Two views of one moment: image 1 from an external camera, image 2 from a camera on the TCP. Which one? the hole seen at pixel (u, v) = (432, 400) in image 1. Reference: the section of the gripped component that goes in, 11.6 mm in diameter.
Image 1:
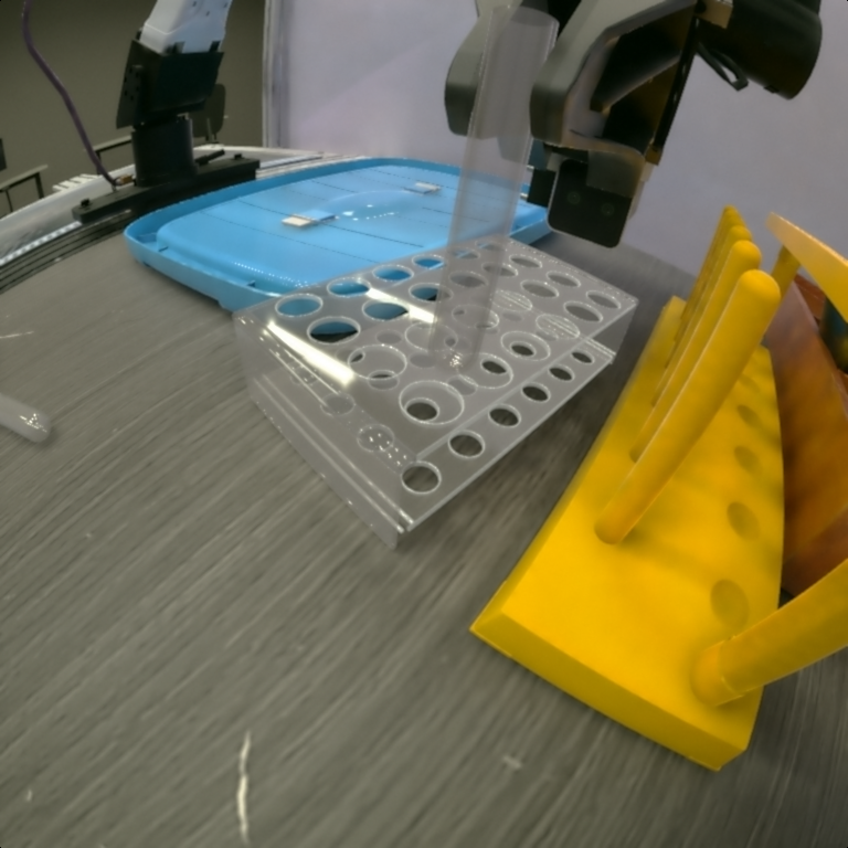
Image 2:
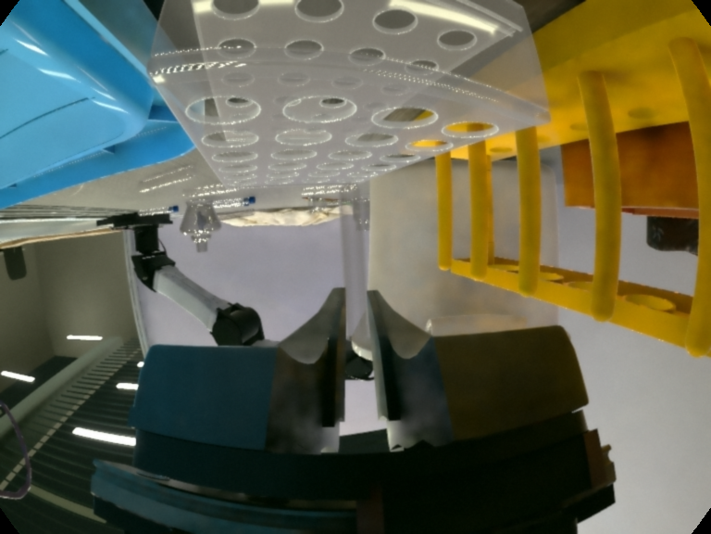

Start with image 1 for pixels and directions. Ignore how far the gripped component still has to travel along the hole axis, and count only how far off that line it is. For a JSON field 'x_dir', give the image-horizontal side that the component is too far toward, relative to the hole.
right

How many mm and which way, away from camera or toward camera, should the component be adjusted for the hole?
8.9 mm toward the camera.

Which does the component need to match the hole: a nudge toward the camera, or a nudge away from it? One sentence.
It needs a nudge toward the camera.

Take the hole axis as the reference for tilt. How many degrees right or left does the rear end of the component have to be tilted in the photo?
2.7° left.

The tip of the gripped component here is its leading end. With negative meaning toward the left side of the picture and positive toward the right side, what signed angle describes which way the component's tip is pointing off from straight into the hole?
-2.7°

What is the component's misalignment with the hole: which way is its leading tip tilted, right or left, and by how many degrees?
Left, 2.7 degrees

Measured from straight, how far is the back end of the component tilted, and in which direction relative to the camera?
5.3°, away from the camera

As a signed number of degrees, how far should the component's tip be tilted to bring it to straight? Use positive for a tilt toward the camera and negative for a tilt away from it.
-5.3°

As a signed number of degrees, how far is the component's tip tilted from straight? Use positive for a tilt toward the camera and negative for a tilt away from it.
+5.3°
